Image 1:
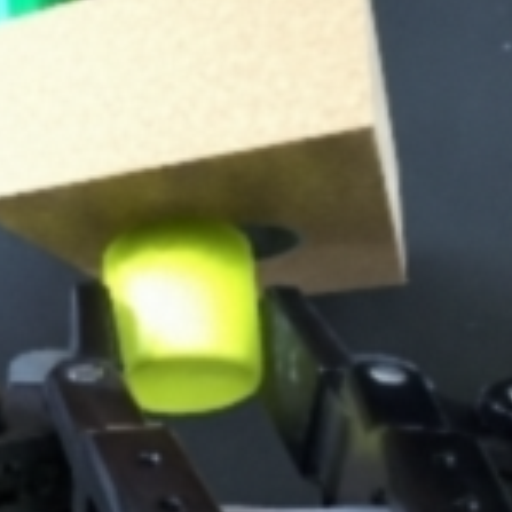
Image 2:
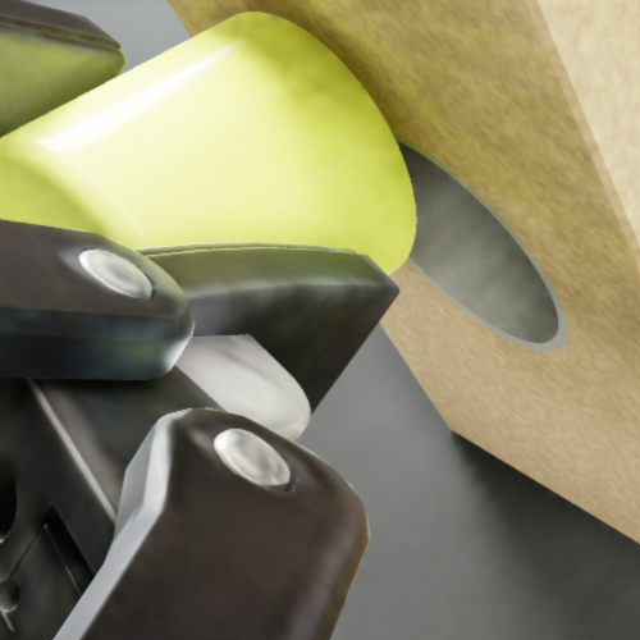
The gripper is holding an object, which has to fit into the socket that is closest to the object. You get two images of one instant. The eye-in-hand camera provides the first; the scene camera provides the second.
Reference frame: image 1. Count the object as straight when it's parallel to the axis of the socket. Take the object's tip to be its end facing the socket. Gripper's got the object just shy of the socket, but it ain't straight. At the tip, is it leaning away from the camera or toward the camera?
Away
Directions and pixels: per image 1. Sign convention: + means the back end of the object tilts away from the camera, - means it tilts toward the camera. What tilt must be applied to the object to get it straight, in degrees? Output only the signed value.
+17
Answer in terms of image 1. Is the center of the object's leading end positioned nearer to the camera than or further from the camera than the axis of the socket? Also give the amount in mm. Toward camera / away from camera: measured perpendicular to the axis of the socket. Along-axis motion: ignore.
15 mm nearer
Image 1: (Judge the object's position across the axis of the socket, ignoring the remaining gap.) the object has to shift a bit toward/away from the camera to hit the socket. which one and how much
away, 15 mm
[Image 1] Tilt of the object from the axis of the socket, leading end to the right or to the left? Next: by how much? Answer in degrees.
1 degree left
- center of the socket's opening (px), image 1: (226,246)
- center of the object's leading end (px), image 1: (176,258)
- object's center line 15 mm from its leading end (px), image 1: (180,321)
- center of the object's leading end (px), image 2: (311,149)
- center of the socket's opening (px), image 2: (451,241)
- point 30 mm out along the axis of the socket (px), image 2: (262,429)
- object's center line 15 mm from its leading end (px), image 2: (200,216)
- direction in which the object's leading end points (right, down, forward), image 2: [0.61, -0.55, 0.57]
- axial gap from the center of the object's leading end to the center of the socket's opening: 6 mm
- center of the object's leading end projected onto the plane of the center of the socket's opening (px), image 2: (350,114)
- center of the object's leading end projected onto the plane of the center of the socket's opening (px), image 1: (175,231)
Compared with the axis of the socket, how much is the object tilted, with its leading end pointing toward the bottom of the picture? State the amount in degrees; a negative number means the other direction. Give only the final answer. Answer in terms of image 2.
9
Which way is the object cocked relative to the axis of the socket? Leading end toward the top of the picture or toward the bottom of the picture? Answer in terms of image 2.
down
